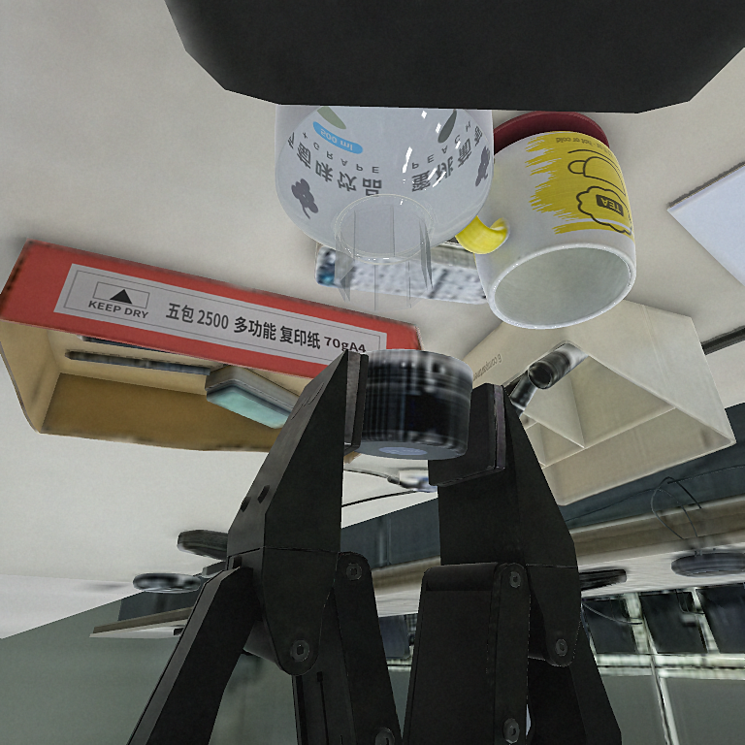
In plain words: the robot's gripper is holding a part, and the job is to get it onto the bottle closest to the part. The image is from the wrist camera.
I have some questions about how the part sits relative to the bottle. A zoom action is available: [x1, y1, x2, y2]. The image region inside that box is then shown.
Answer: [230, 190, 560, 520]
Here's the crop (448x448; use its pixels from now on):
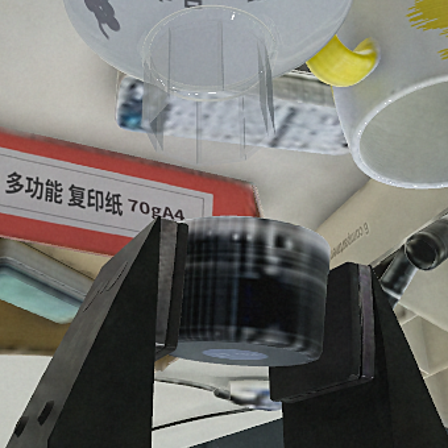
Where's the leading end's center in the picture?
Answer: (241, 244)
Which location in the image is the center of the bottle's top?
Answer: (208, 130)
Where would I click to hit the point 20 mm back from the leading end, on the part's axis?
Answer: (234, 353)
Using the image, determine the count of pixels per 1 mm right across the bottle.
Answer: 5.1
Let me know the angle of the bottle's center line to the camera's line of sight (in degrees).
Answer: 53 degrees
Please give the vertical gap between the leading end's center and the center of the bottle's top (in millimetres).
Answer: 24.4 mm
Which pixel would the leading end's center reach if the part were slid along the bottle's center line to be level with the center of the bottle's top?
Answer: (237, 135)
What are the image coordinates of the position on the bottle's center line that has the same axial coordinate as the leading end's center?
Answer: (210, 240)
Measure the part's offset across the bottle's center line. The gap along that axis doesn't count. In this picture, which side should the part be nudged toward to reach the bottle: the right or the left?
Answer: It should be nudged toward the left.
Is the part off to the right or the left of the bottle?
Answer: It's off to the right.
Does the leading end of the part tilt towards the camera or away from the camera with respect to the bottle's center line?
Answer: Towards
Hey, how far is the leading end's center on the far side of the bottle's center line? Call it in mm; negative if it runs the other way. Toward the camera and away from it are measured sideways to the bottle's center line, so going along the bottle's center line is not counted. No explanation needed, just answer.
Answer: 1.8
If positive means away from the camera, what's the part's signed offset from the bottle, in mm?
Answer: +1.8 mm
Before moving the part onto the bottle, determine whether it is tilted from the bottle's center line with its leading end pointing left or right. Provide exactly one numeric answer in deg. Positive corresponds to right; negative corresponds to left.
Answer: 5
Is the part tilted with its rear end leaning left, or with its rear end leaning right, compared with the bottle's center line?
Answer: Left
